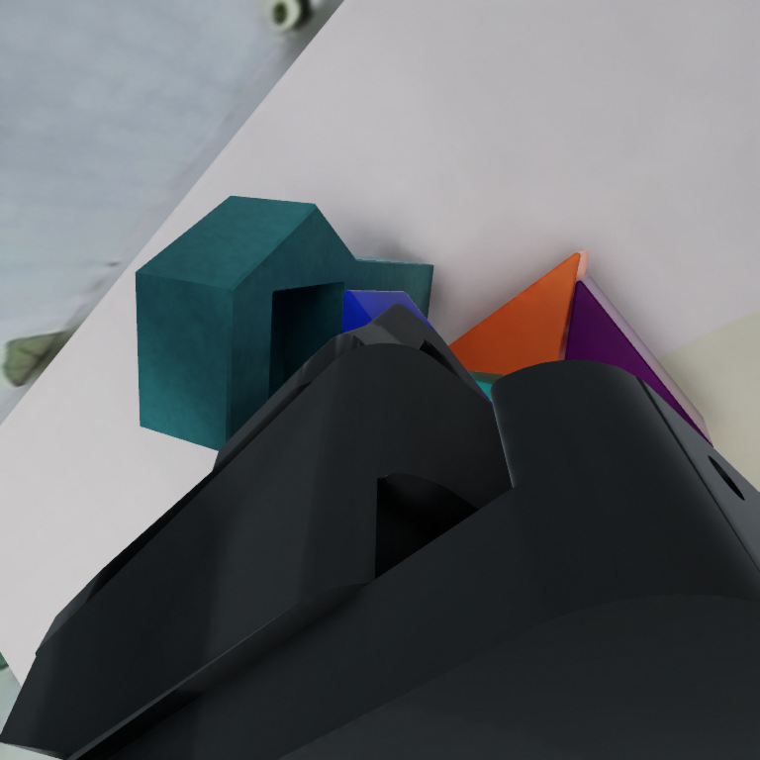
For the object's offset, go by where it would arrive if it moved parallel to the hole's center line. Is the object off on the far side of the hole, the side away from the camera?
Yes

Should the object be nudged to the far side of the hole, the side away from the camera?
No

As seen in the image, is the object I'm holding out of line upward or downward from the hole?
upward

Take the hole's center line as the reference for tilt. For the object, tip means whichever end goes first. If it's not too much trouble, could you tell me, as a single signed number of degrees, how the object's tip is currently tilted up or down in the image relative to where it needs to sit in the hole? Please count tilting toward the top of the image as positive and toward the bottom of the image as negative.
-4.1°

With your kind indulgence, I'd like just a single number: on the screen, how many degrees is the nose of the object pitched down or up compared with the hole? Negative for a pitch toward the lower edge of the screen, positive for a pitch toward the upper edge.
-4.1°

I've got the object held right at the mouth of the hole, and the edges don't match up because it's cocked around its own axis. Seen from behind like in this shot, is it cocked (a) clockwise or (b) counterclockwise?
a

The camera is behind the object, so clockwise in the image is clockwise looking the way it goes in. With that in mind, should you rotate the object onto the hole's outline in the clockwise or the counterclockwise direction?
Rotate it in the counterclockwise direction.

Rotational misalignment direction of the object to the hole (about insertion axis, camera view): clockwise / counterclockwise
clockwise

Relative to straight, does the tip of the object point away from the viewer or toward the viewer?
away
